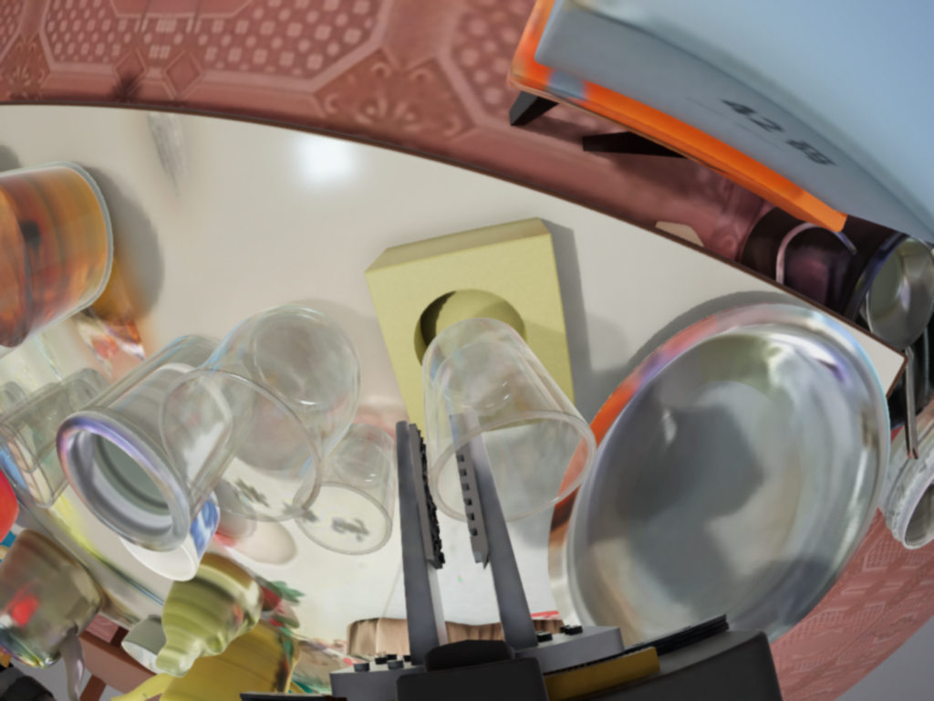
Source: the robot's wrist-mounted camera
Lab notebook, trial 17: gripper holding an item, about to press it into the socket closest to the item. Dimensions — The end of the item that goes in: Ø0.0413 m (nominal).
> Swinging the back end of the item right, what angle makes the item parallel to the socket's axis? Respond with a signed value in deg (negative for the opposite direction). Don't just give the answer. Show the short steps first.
Leading end at (473, 360)
50 mm back along its center line: (512, 464)
If it were straight, that would be at (468, 441)
The difference has a component of 46.8 px right
At about 3.62 px/mm, that's 46.8 / 3.62 = 12.9 mm
Its back end leans asin(12.9 / 50) = 15° that way, so its leading end points left
Answer: -15
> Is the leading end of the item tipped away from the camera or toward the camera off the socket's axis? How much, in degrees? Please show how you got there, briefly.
Leading end at (473, 360)
50 mm back along its center line: (512, 464)
If it were straight, that would be at (468, 441)
The difference has a component of 25.8 px away from the camera
At about 2.87 px/mm, that's 25.8 / 2.87 = 9.0 mm
Its back end leans asin(9.0 / 50) = 10° that way, so its leading end points toward the camera
Answer: Toward, 10°
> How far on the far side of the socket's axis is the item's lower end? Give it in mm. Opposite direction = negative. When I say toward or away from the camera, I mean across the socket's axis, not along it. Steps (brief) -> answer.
Leading end at (473, 360), socket at (470, 343)
Gap along the axis ≈ 7.0 mm
Pushed straight in, it lands at (473, 352)
Its miss has a component of 8.4 px away from the camera
Scale that way ≈ 2.43 px/mm
Offset = 8.4 / 2.43 = 3.5 mm
Answer: 3.5
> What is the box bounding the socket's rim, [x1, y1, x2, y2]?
[414, 289, 527, 392]
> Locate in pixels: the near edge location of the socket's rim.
(474, 288)
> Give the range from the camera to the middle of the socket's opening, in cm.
17.2 cm
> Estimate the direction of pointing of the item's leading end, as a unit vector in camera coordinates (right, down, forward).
[-0.21, -0.58, 0.79]
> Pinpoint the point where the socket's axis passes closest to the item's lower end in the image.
(469, 351)
